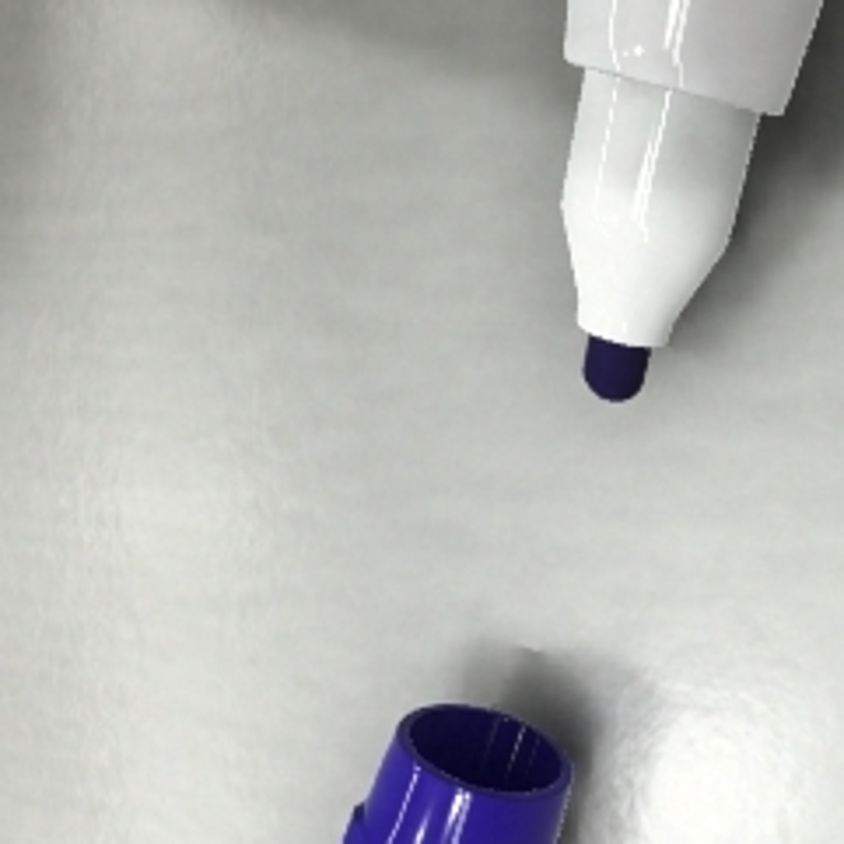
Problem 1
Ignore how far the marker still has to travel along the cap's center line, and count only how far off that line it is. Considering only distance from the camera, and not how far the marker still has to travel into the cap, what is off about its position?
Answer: It is too far from the camera
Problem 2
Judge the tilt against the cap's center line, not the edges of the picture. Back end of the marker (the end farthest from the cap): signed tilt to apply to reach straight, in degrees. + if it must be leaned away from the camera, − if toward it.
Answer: 9°
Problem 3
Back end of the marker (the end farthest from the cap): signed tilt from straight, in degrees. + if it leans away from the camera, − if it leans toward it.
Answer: -9°
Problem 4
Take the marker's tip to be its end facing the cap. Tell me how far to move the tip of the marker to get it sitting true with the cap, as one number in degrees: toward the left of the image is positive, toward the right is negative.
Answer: 6°
